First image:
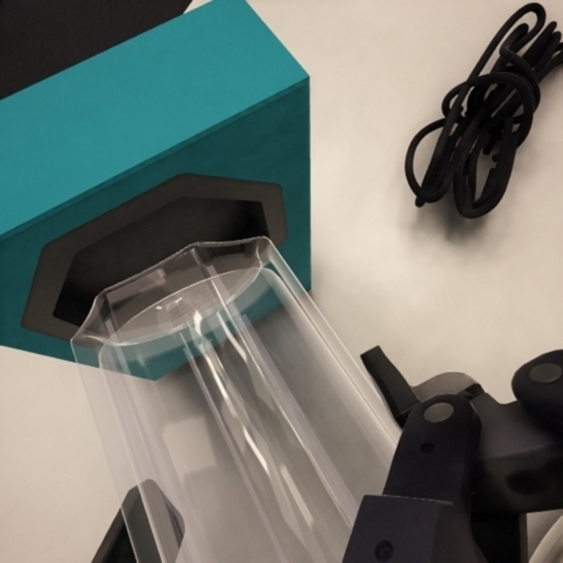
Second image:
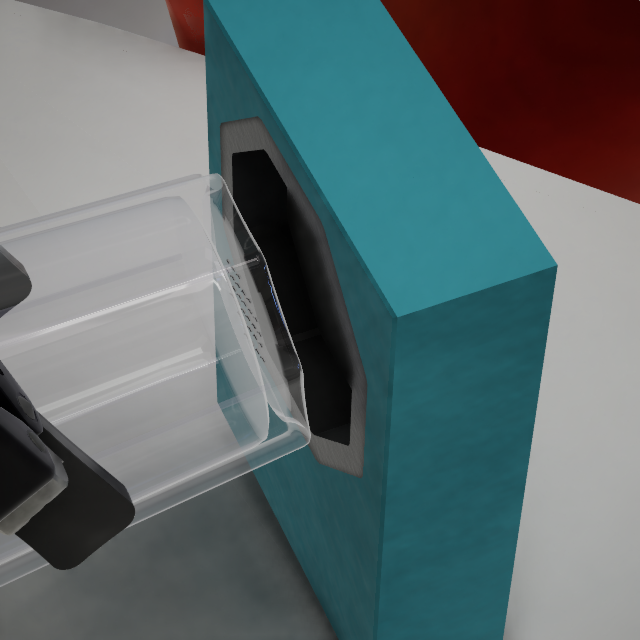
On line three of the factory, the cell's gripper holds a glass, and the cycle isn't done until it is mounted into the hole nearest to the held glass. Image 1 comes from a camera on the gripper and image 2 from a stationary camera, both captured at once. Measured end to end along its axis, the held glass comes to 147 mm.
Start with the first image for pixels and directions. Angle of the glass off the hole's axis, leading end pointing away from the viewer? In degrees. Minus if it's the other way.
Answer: -5
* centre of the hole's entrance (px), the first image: (176, 274)
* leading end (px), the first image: (183, 296)
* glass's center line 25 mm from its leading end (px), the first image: (217, 363)
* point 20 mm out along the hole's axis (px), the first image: (202, 323)
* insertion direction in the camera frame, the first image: [-0.50, -0.80, 0.33]
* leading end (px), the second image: (255, 305)
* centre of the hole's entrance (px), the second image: (289, 297)
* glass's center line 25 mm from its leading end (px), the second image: (154, 341)
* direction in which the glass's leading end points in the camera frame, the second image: [0.92, -0.34, 0.19]
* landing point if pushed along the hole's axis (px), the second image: (287, 295)
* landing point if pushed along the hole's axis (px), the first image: (173, 277)
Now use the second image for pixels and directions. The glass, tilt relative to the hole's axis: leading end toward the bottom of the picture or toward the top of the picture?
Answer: up
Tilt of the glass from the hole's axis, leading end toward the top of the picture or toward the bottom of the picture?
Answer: up
